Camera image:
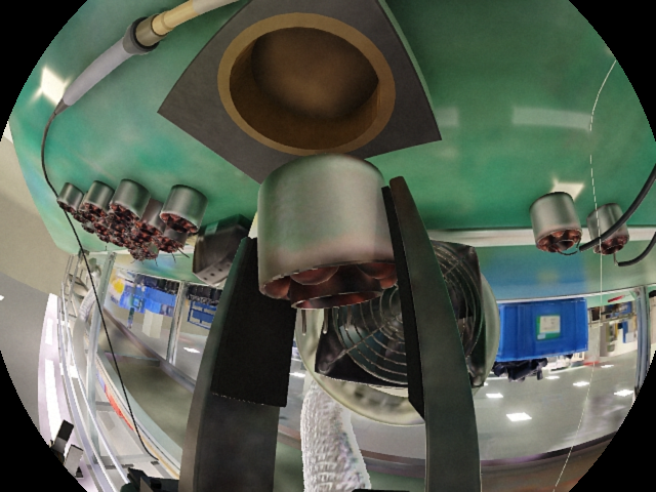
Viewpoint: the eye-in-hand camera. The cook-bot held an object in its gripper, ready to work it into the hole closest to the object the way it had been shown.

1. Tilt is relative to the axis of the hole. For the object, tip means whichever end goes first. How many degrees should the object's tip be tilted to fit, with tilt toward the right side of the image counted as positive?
15°
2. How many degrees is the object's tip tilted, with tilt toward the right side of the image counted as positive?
-15°
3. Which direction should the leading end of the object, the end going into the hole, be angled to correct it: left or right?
right
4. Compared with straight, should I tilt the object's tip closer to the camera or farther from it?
Closer to the camera.
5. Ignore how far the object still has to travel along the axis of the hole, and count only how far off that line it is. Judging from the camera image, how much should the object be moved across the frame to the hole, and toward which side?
15 mm toward the left
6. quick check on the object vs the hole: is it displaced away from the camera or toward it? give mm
away from the camera, 25 mm
